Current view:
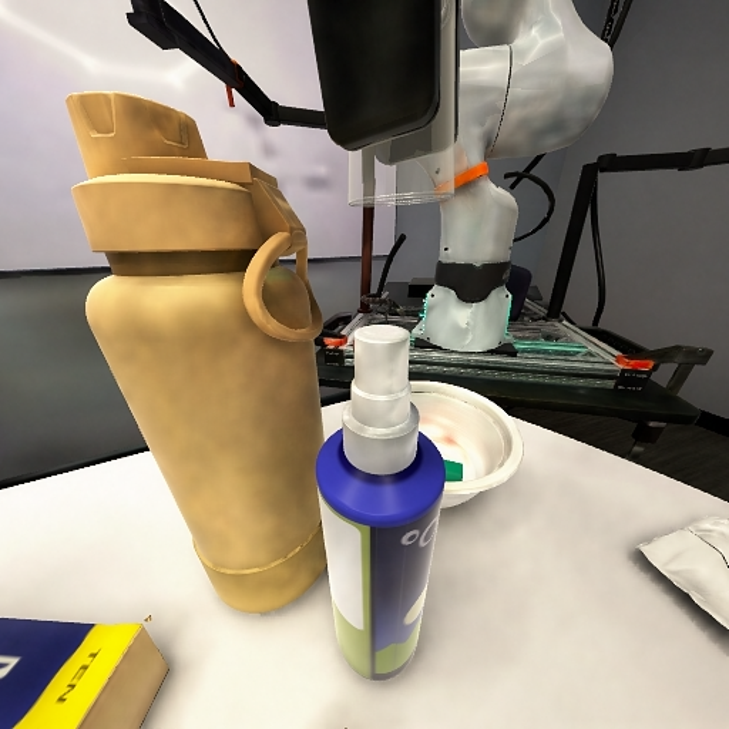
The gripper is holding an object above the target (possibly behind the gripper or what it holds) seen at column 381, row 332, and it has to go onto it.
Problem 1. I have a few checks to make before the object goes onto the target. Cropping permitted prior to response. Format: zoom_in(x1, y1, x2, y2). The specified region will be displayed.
zoom_in(240, 30, 570, 360)
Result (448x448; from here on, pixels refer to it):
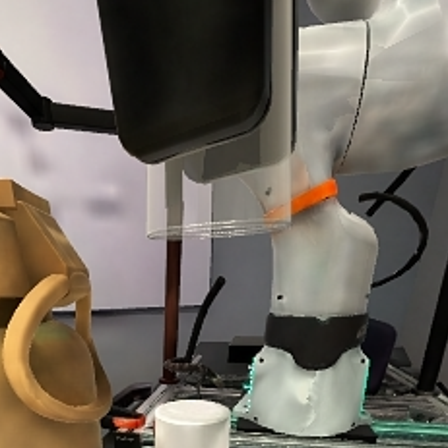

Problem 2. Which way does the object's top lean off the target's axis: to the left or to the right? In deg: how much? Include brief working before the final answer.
Lower end at [216, 234]
10 mm back along its center line: [217, 168]
If it were straight, that would be at [219, 169]
The difference has a component of 2.1 px to the left
At about 5.59 px/mm, that's 2.1 / 5.59 = 0.4 mm
Its top leans asin(0.4 / 10) = 2° that way, so its lower end points to the right
Answer: 2° left

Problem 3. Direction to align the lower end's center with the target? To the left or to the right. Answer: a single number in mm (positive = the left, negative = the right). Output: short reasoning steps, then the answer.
Lower end at [216, 234], target at [192, 409]
Gap along the axis ≈ 34.8 mm
Pushed straight on, it lands at [210, 406]
Its miss has a component of 18.4 px to the right
Scale that way ≈ 4.31 px/mm
Offset = 18.4 / 4.31 = 4.3 mm
Answer: 4.3

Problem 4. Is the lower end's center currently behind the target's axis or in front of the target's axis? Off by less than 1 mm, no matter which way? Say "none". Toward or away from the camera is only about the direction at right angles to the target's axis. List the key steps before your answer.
Lower end at [216, 234], target at [192, 409]
Gap along the axis ≈ 34.8 mm
Pushed straight on, it lands at [210, 406]
Its miss has a component of 3.6 px away from the viewer
Scale that way ≈ 1.31 px/mm
Offset = 3.6 / 1.31 = 2.7 mm
Answer: behind
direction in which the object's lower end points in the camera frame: [0.06, 0.87, 0.48]
